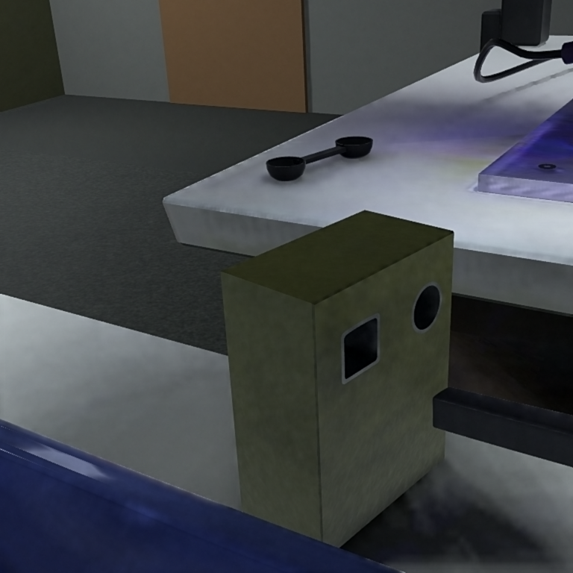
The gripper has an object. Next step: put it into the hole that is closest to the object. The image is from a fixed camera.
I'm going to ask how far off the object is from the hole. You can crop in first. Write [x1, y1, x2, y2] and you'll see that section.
[300, 230, 570, 500]
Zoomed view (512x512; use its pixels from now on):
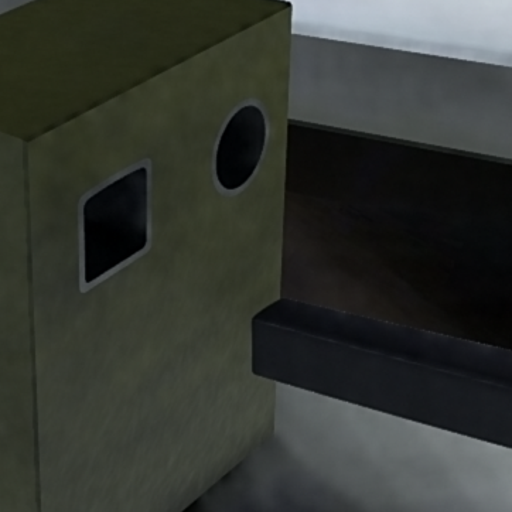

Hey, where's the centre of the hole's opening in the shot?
(116, 223)

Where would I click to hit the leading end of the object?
(265, 334)

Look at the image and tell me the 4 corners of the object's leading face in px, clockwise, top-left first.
(248, 315), (281, 294), (281, 352), (249, 375)

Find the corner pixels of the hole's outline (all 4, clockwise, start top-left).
(83, 199), (146, 162), (146, 246), (85, 285)

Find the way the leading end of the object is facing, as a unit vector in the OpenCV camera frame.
[-0.76, -0.12, 0.64]

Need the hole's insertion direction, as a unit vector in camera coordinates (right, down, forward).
[-0.73, -0.25, 0.64]

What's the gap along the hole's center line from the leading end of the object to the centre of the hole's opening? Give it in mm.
24 mm

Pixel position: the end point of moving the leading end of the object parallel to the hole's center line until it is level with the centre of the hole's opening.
(119, 274)

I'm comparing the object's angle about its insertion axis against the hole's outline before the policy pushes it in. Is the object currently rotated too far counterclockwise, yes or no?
No.

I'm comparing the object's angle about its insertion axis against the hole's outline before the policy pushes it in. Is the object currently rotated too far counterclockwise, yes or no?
No.

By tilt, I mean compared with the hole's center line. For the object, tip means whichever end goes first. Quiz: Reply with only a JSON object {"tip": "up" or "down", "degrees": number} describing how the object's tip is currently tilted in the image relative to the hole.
{"tip": "down", "degrees": 7.4}

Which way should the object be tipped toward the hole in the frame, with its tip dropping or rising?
rising

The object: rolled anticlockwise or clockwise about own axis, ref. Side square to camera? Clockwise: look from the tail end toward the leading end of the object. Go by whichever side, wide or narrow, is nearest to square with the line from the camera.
Anticlockwise

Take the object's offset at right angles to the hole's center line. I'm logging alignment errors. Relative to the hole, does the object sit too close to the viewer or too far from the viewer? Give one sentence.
It sits too far from the viewer.
